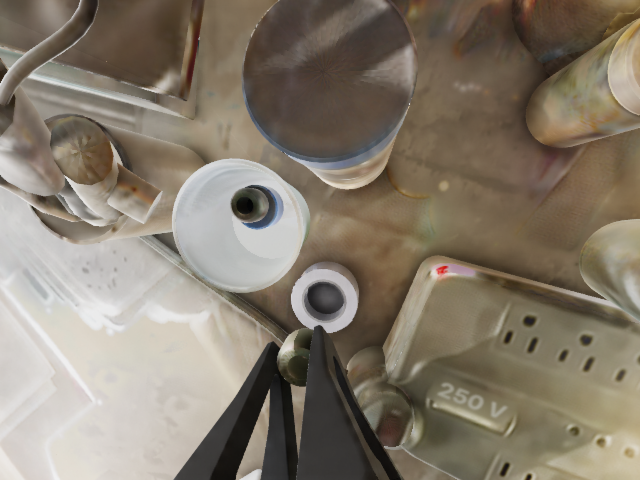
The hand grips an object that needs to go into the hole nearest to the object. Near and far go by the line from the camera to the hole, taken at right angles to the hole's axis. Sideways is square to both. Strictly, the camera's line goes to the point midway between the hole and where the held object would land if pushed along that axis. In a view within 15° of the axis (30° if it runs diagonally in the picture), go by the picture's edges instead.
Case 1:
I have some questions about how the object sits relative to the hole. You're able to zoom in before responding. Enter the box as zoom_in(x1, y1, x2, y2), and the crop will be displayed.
zoom_in(240, 230, 390, 380)
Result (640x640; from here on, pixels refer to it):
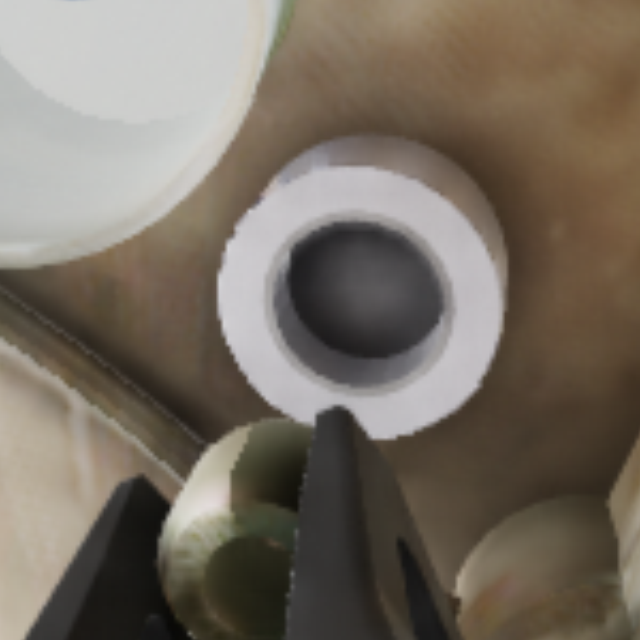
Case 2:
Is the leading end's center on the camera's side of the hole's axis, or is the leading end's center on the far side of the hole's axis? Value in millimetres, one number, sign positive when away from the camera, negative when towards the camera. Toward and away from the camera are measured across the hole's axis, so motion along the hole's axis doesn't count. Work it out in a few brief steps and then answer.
Leading end at (286, 503), hole at (357, 304)
Gap along the axis ≈ 29.0 mm
Pushed straight in, it lands at (325, 400)
Its miss has a component of 101.1 px away from the camera
Scale that way ≈ 6.46 px/mm
Offset = 101.1 / 6.46 = 15.7 mm
Answer: 15.7
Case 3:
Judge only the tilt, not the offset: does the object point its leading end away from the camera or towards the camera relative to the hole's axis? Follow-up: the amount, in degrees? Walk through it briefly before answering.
If it were straight, the object would be seen about 31° from end-on
It's seen about 32° from end-on
Its tail end leans 32 - 31 = 1° away from the camera, so its leading end points towards the camera
Answer: towards, 1°
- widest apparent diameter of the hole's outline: 175 px
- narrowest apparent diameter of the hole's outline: 164 px
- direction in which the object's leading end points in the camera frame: [0.14, -0.15, 0.98]
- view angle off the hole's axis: 22°
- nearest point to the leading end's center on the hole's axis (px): (323, 390)
